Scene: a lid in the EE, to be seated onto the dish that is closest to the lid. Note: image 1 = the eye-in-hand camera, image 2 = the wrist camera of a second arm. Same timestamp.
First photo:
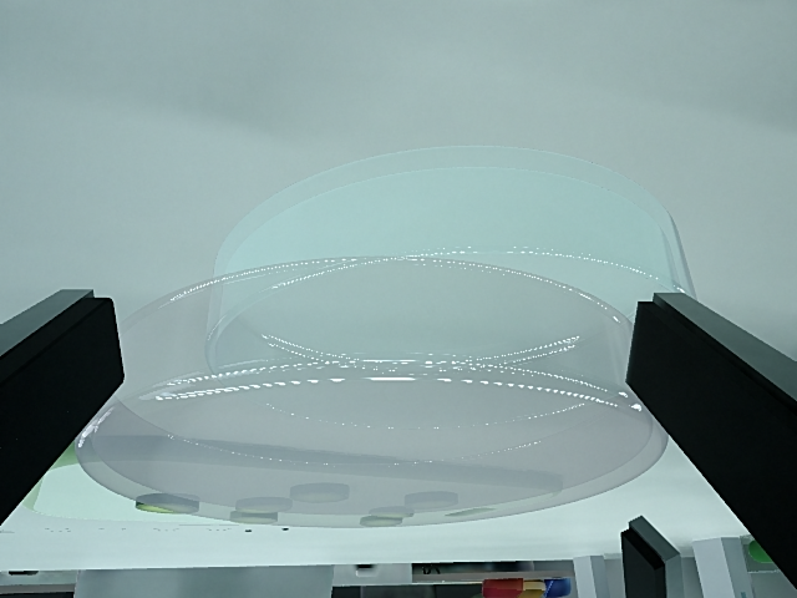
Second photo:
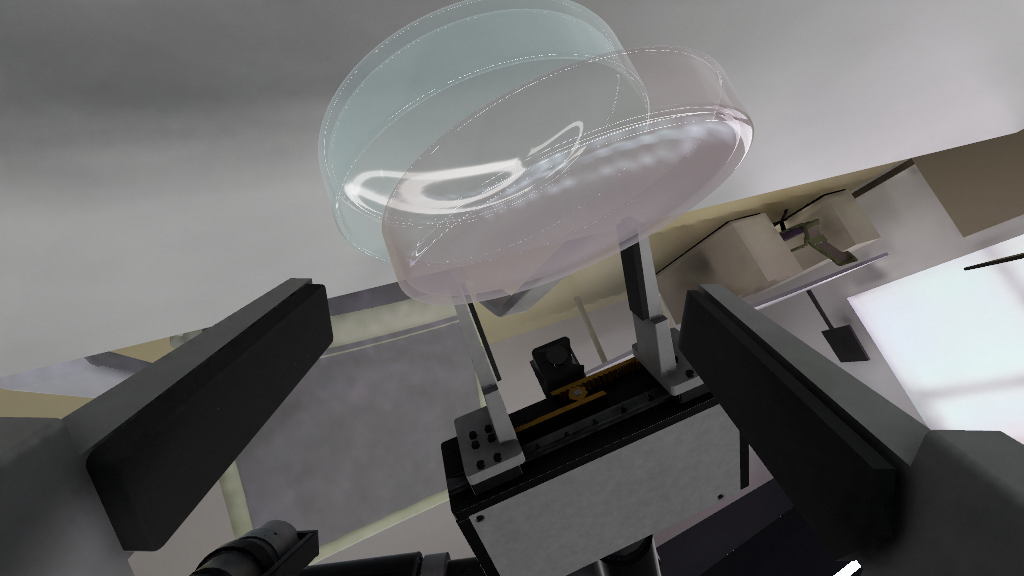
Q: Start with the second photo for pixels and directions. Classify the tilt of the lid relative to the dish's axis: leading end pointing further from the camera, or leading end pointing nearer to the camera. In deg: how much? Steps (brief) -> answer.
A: If it were straight, the lid would be seen about 64° from end-on
It's seen about 67° from end-on
Its back end leans 67 - 64 = 3° further from the camera, so its leading end points nearer to the camera
So: Nearer, 3 degrees
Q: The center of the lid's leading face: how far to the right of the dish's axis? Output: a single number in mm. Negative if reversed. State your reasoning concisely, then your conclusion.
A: Leading end at (552, 188), dish at (500, 190)
Gap along the axis ≈ 5.4 mm
Pushed straight on, it lands at (545, 174)
Its miss has a component of 47.8 px to the right
Scale that way ≈ 3.23 px/mm
Offset = 47.8 / 3.23 = 14.8 mm
So: 14.8
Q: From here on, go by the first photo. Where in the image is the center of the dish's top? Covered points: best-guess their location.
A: (448, 370)
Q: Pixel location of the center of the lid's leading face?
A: (376, 397)
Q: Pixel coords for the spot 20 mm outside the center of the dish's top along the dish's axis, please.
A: (455, 467)
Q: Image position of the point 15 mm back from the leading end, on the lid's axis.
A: (377, 471)
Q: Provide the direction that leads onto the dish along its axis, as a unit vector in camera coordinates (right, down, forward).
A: [-0.03, -0.89, 0.44]
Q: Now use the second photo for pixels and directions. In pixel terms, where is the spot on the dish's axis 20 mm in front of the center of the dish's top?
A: (523, 246)
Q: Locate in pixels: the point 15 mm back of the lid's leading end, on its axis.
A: (571, 231)
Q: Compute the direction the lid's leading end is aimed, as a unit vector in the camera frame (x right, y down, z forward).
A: [-0.36, -0.91, 0.22]
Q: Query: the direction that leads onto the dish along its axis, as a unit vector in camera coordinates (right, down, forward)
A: [-0.35, -0.89, 0.27]
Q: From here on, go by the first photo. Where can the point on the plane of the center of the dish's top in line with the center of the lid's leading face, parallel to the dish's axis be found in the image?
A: (376, 373)
